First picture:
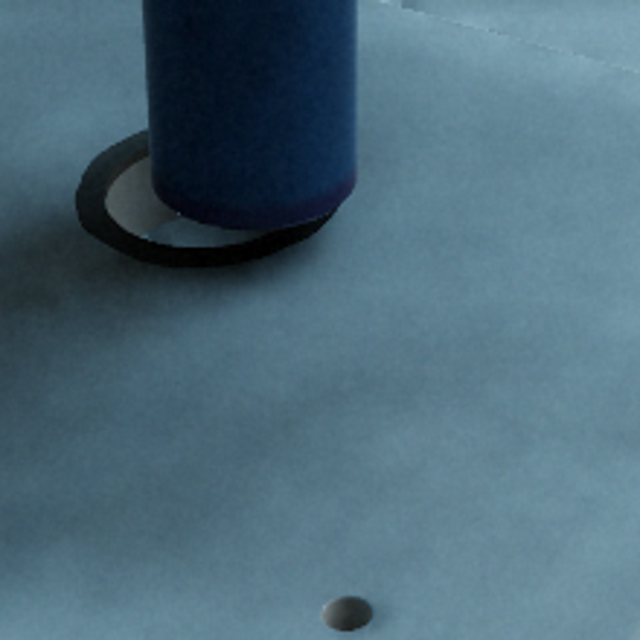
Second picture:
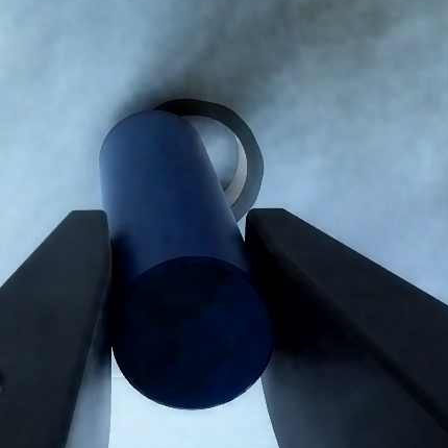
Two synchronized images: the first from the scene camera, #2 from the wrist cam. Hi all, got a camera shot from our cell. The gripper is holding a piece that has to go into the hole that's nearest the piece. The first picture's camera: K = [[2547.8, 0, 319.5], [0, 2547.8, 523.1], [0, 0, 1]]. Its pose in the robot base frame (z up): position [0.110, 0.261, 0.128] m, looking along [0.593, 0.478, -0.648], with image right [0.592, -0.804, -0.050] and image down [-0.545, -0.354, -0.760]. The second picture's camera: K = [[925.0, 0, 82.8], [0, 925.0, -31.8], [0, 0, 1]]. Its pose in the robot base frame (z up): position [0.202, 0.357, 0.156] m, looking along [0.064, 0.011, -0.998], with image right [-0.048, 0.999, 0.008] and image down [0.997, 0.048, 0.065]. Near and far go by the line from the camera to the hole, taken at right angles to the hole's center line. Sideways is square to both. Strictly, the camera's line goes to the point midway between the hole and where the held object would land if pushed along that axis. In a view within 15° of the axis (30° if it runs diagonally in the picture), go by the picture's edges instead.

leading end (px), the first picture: [254, 181]
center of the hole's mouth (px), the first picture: [209, 187]
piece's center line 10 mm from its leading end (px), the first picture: [251, 65]
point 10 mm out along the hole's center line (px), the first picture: [199, 79]
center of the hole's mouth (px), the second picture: [192, 170]
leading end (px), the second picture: [152, 161]
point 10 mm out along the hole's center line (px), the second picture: [201, 189]
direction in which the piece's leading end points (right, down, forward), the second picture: [-0.01, -0.14, 0.99]
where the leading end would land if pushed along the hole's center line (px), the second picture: [150, 153]
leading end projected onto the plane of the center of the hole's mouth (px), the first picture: [258, 225]
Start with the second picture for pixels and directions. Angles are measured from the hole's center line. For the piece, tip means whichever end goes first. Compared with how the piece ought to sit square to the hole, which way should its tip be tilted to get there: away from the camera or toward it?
Away from the camera
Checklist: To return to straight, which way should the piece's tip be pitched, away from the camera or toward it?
The tip should be pitched 4° away from the camera.
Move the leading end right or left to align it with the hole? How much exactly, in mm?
right, 5 mm
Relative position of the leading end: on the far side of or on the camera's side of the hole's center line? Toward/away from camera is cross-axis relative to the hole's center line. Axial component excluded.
camera's side
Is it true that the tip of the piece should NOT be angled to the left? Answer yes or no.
no
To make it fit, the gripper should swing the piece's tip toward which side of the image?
Left
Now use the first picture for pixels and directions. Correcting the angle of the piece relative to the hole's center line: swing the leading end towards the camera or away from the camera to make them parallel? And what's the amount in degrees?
away, 3 degrees
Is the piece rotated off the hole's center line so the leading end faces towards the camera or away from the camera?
towards
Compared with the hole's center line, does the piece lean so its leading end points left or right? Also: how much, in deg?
left, 3 degrees
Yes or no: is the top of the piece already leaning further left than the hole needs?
no
